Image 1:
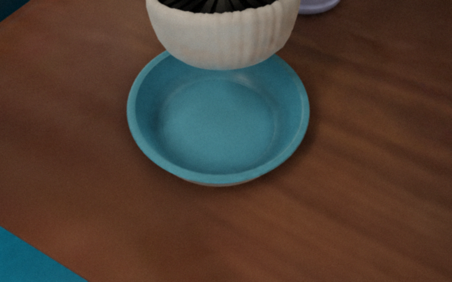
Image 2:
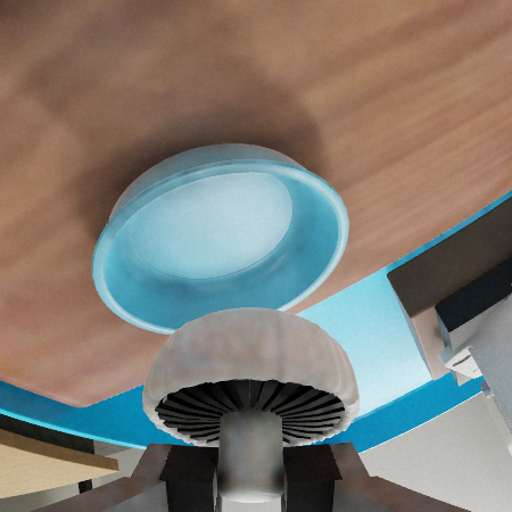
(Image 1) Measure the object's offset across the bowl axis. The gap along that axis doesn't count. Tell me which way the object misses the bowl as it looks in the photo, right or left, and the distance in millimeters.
Right, 2.1 millimeters
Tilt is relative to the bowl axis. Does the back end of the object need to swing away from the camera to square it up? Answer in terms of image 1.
No
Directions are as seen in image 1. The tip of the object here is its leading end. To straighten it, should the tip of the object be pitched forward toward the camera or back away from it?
The tip should be pitched back away from the camera.
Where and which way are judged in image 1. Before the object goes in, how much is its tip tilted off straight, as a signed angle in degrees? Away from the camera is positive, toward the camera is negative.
-16°
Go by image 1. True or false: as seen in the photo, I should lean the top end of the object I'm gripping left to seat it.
False
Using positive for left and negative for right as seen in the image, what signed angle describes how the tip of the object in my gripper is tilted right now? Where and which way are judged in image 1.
-5°
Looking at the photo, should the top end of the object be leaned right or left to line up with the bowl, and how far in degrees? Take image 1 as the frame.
Right, 5°
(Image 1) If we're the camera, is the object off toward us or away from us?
away from us
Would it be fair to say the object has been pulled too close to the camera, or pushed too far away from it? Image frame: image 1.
pushed
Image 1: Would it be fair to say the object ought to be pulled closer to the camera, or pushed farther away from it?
pulled
